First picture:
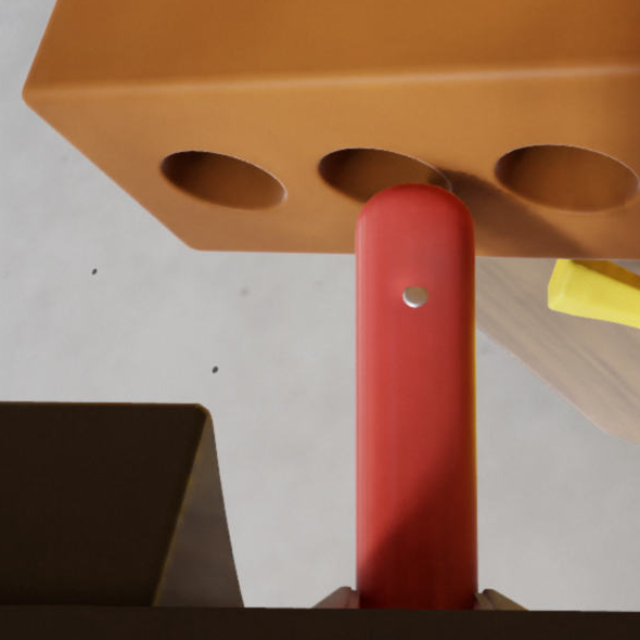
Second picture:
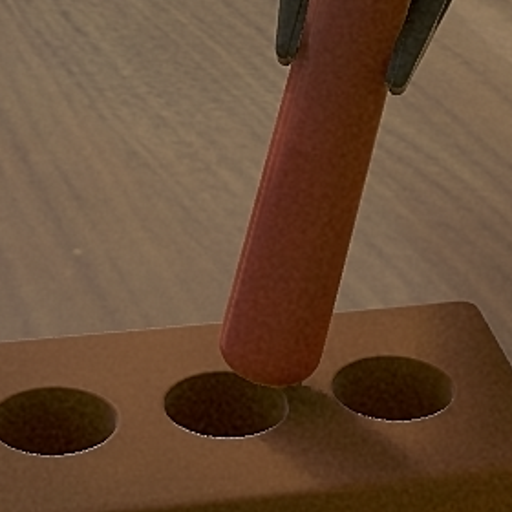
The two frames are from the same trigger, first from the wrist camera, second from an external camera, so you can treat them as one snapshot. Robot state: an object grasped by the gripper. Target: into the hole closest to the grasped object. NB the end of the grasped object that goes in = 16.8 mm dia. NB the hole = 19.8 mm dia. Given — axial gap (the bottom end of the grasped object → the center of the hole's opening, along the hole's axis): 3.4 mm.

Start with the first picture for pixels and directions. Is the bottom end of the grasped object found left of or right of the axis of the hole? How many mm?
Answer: Right, 4.6 mm
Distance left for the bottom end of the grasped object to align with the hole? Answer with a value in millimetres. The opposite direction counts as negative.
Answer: 4.6
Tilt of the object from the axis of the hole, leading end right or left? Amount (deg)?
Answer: Left, 10°
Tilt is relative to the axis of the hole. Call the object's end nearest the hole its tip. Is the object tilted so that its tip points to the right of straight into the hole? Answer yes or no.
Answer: no
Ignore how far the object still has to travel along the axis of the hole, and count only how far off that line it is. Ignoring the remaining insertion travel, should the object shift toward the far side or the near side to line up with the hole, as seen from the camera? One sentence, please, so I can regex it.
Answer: It should shift toward the far side.
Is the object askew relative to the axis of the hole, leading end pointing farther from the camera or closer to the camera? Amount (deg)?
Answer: Farther, 1°
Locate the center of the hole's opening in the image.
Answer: (384, 181)
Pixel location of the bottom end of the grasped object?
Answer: (414, 192)
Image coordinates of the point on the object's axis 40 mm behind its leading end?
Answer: (415, 473)
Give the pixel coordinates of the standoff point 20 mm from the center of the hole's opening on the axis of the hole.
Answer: (358, 307)
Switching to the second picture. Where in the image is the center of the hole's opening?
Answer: (226, 404)
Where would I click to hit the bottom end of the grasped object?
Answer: (263, 373)
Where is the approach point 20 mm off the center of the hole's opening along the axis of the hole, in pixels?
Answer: (230, 296)
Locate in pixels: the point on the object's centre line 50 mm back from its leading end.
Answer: (332, 104)
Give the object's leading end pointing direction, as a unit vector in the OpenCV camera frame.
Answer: [-0.24, 0.83, 0.50]
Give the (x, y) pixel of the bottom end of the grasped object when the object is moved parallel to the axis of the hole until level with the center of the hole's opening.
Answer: (262, 391)
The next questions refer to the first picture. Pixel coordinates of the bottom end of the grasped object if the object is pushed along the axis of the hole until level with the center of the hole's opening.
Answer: (418, 171)
